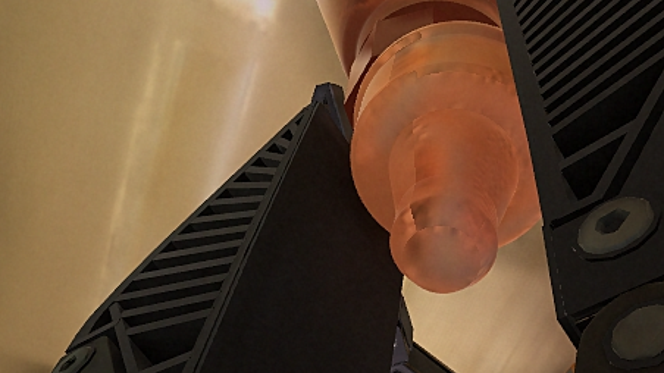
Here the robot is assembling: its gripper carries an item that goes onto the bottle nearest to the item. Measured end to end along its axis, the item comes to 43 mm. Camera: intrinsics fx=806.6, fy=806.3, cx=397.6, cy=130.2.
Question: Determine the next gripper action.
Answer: Tilt the item's back end 3.7° to the right and 8.5° further from the camera, pivoting on its leading end. Shift the item 5.7 mm to the left. Then push it straight on.

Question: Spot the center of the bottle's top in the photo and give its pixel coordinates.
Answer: (422, 113)

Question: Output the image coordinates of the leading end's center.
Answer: (459, 122)

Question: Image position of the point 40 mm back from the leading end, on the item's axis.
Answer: (446, 253)

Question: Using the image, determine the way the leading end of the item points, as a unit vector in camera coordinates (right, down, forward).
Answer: [0.11, -0.37, 0.92]

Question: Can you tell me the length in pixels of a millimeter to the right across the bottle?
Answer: 6.4

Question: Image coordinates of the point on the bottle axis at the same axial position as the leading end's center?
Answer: (422, 122)

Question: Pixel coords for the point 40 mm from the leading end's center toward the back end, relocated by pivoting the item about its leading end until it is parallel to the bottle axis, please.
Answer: (469, 298)
